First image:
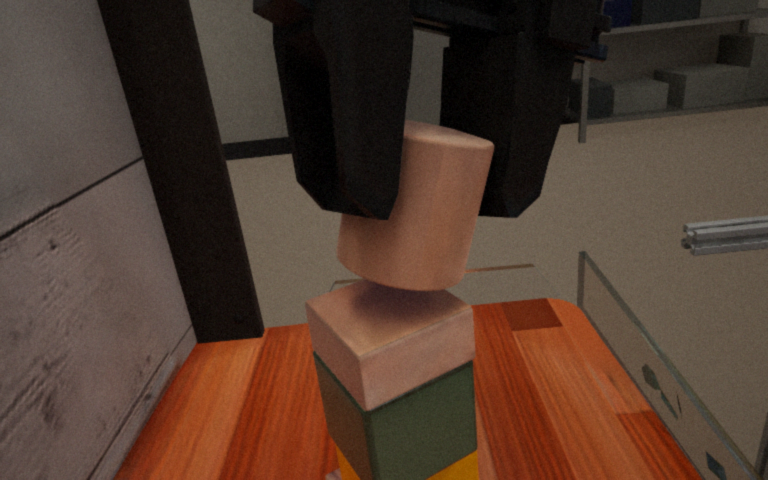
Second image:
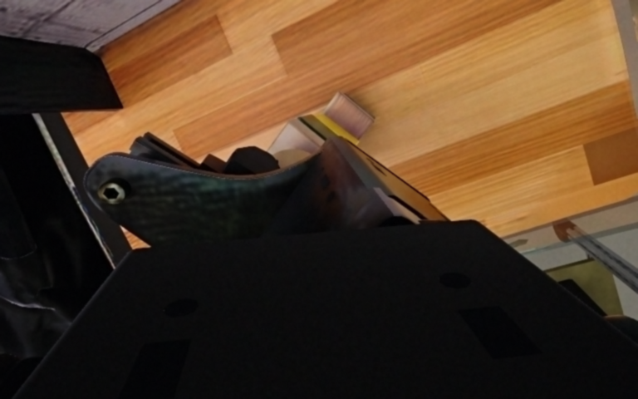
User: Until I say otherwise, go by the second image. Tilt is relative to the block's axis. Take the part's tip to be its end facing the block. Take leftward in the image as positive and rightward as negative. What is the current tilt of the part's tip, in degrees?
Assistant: 10°
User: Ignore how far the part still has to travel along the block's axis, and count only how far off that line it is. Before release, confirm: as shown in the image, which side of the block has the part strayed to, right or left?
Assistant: Right
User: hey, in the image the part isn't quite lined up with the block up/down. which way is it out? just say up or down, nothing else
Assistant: down
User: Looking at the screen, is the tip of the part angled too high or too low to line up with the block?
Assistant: Too high
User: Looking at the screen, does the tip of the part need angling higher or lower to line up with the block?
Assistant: Lower
